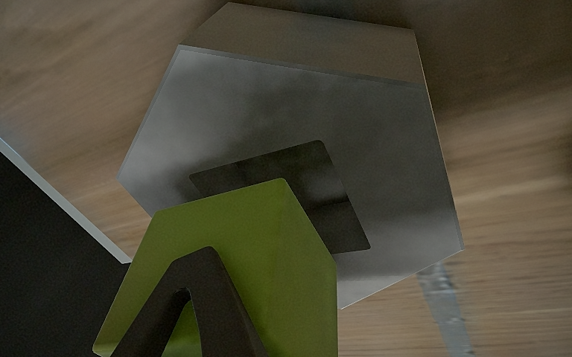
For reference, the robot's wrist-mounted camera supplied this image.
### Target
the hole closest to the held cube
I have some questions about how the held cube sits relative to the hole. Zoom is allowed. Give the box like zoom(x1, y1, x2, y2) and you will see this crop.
zoom(70, 17, 410, 357)
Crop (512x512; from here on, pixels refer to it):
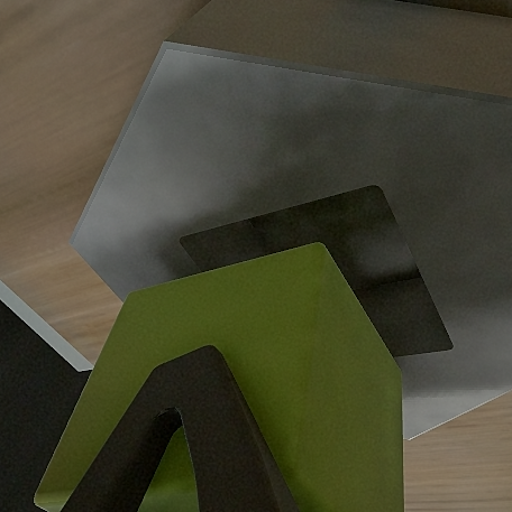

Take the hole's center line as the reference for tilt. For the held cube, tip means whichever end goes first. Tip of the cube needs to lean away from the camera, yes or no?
Yes

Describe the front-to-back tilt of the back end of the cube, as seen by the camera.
Leaning away from the camera

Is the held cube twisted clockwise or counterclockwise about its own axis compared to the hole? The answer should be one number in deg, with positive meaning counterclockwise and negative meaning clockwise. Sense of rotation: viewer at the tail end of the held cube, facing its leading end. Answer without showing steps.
-1

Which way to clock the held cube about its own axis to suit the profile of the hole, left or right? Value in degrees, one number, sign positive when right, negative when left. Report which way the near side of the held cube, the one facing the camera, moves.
-1

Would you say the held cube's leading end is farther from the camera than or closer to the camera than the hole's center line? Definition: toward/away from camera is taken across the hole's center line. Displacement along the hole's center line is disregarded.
Farther

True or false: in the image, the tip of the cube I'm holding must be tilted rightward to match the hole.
True

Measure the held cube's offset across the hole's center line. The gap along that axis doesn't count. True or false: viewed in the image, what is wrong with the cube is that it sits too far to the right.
False

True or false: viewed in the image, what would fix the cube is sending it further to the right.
True

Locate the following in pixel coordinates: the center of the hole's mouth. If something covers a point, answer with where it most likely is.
[318, 295]

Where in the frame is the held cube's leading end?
[272, 332]

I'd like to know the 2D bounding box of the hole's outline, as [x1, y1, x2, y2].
[176, 183, 455, 371]

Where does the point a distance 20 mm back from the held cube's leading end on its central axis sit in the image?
[259, 397]

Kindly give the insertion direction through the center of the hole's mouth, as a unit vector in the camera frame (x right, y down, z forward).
[0.20, -0.64, 0.74]

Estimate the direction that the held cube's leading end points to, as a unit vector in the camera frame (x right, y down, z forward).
[0.09, -0.69, 0.72]

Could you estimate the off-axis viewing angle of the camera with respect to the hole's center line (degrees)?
48°

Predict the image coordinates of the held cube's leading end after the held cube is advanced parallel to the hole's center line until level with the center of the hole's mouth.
[278, 312]
